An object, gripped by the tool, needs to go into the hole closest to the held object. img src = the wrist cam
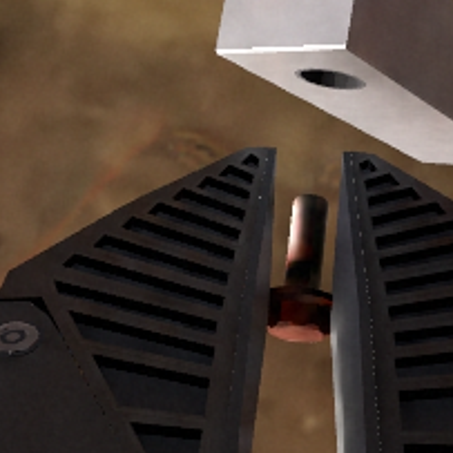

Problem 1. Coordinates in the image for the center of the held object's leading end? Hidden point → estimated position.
(311, 200)

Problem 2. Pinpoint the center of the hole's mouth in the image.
(330, 79)

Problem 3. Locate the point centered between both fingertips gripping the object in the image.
(304, 238)

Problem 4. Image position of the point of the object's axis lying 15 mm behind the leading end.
(304, 288)

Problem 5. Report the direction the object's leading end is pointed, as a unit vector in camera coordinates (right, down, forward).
[0.11, -0.89, 0.43]

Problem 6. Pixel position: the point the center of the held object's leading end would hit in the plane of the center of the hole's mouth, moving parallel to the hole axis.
(329, 92)

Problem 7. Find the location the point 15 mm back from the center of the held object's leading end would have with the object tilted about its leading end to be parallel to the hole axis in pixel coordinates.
(296, 292)

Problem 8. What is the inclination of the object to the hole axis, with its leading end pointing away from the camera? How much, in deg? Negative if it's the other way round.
+19

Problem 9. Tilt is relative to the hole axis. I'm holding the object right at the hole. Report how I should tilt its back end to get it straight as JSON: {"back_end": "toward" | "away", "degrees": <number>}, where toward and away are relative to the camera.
{"back_end": "away", "degrees": 19}

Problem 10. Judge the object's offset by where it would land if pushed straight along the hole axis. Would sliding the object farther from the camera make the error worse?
Yes

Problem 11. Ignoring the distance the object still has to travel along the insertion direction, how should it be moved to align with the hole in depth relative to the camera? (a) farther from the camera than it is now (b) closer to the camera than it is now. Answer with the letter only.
b

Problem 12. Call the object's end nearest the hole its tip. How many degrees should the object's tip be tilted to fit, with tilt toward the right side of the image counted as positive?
4°

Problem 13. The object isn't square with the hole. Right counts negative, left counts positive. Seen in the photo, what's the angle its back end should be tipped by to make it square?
4°
